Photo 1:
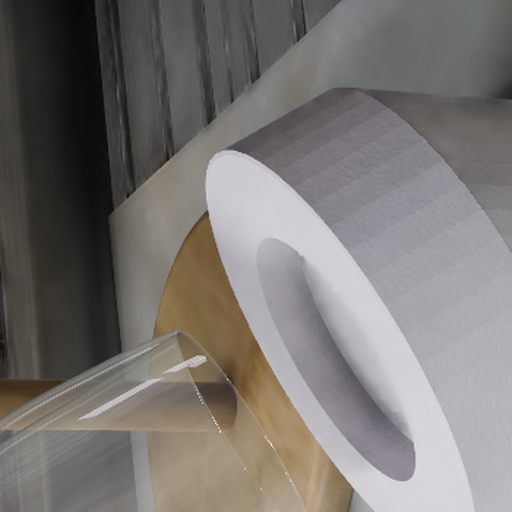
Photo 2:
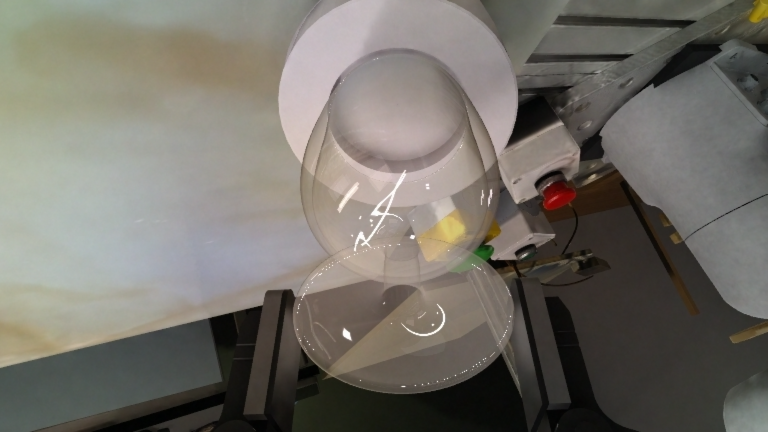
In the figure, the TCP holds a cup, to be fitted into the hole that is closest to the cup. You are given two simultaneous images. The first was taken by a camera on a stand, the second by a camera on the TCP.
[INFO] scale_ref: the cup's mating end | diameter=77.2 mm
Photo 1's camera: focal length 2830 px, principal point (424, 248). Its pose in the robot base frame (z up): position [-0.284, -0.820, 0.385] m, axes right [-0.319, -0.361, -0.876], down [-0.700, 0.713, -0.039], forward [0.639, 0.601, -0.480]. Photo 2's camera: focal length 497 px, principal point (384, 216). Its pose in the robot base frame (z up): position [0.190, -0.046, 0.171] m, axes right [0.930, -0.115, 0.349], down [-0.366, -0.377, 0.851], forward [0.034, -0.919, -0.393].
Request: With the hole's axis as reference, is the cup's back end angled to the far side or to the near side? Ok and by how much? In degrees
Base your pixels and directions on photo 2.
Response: 5.2 degrees to the near side
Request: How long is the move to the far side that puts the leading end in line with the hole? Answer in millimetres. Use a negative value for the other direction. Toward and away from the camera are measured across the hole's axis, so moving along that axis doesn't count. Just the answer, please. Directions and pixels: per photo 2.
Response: 13
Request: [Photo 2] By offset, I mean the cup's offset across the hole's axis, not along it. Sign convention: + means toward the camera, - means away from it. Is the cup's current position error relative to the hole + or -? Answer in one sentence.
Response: The error is +.
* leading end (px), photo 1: (244, 433)
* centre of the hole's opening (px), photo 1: (334, 360)
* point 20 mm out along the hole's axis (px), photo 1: (277, 394)
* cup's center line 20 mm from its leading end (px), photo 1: (186, 470)
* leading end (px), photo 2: (397, 124)
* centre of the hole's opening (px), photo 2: (397, 116)
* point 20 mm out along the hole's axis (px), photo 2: (397, 134)
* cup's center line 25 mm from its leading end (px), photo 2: (398, 146)
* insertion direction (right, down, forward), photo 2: [0.02, -0.65, 0.76]
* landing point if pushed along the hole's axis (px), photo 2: (397, 95)
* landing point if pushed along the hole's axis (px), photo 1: (333, 379)
